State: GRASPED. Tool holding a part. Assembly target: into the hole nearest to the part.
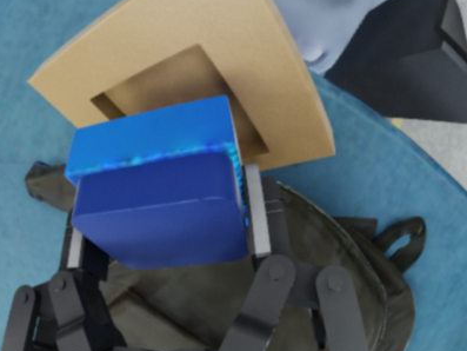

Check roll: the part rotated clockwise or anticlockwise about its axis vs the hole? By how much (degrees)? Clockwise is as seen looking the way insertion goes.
Clockwise, 19 deg

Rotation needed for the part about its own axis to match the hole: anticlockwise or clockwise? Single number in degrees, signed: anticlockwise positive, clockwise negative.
19

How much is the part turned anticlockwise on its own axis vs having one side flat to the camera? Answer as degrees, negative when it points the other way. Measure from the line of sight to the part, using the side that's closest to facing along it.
18

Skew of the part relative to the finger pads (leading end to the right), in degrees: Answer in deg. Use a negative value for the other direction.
0

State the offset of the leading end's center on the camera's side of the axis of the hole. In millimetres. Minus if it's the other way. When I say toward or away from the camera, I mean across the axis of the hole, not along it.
-0.1

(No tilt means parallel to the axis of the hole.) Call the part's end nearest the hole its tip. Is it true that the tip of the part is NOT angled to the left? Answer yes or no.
no

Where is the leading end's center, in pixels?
(169, 158)

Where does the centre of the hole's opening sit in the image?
(179, 124)

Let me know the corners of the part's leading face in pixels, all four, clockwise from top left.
(74, 128), (226, 92), (246, 184), (132, 201)

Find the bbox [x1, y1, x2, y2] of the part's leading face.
[74, 92, 246, 201]

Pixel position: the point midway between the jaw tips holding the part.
(169, 190)

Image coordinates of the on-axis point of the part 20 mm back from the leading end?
(169, 196)

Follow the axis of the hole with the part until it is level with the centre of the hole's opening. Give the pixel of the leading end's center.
(180, 124)

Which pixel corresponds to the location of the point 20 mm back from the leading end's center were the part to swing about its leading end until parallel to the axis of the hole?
(157, 195)
